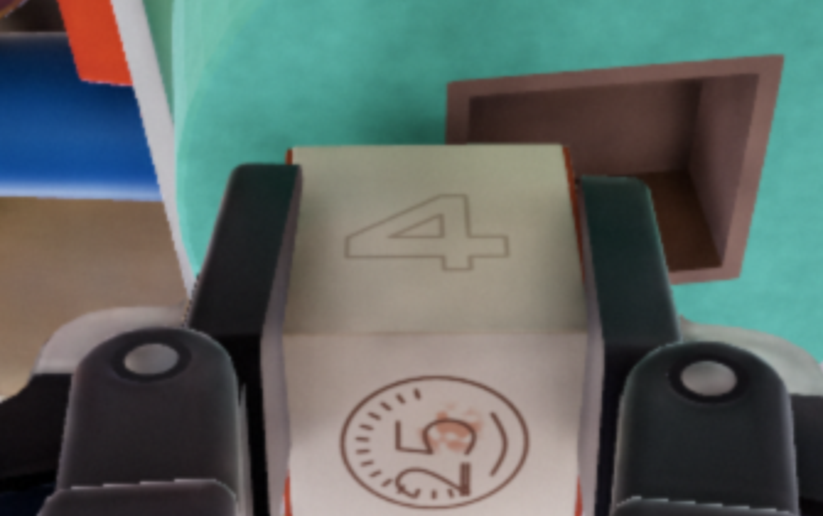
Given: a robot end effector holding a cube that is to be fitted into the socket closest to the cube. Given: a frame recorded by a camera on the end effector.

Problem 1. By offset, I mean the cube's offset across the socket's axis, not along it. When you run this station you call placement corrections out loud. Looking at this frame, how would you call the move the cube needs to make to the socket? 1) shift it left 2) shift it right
2
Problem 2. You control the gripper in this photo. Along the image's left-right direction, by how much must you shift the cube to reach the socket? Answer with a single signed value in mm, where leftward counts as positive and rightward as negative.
-21 mm
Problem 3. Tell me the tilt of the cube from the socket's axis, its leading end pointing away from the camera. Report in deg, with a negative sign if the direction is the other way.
9
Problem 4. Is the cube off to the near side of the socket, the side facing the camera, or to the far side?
near
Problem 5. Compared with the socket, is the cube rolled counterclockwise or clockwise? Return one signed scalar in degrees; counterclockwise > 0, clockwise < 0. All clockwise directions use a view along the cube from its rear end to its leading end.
0
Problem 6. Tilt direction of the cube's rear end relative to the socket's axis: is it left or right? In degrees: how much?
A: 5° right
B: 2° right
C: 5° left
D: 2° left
C
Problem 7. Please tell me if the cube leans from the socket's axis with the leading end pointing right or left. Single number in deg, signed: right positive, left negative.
5
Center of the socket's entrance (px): [604, 187]
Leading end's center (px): [427, 250]
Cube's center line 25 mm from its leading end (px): [428, 410]
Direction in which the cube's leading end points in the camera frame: [0.00, -0.60, 0.80]
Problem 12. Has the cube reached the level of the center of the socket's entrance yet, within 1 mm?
No
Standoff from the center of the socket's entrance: 9 mm
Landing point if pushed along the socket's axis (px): [417, 193]
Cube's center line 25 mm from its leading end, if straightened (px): [457, 431]
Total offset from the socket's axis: 22 mm
